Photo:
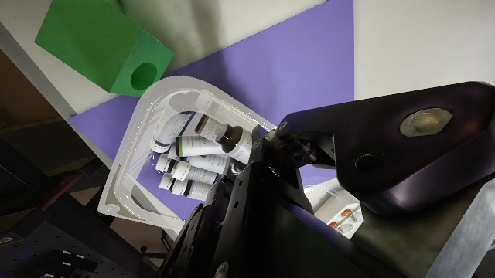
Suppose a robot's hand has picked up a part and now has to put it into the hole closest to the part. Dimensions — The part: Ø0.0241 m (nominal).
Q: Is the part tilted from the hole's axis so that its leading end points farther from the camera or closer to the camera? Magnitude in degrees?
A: Closer, 20 degrees

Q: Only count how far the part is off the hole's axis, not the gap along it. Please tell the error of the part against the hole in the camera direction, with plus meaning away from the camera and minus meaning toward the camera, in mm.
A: -13.6 mm

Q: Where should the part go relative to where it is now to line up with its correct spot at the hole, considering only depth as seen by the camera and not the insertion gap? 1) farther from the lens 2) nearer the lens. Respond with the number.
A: 1
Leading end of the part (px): (221, 132)
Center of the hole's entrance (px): (144, 77)
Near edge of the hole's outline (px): (134, 69)
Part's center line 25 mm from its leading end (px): (247, 148)
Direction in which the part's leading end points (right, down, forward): [-0.76, -0.49, -0.42]
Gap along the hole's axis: 73.8 mm
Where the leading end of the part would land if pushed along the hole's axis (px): (132, 70)
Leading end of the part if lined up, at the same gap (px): (223, 132)
